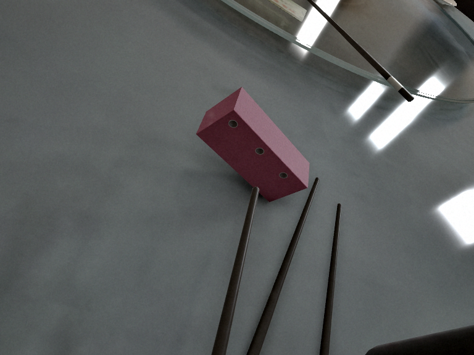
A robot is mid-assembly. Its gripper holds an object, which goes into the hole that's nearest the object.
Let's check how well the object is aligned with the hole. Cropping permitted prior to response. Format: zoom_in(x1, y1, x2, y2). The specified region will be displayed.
zoom_in(220, 130, 320, 230)
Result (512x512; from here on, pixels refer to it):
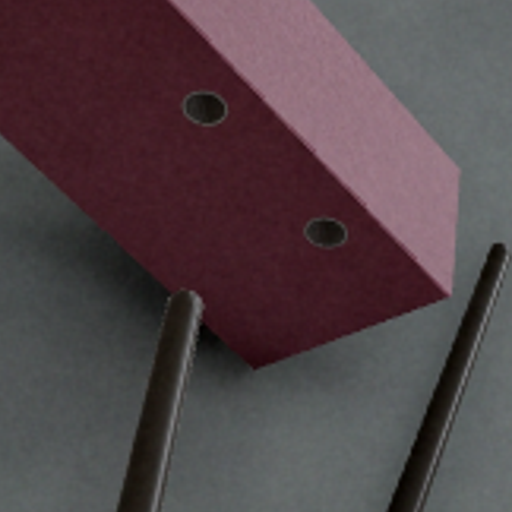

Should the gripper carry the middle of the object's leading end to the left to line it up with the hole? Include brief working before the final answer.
Leading end at (186, 298), hole at (204, 108)
Gap along the axis ≈ 34.5 mm
Pushed straight in, it lands at (226, 113)
Its miss has a component of 21.8 px to the right
Scale that way ≈ 7.19 px/mm
Offset = 21.8 / 7.19 = 3.0 mm
Final answer: Yes
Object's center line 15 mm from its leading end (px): (166, 386)
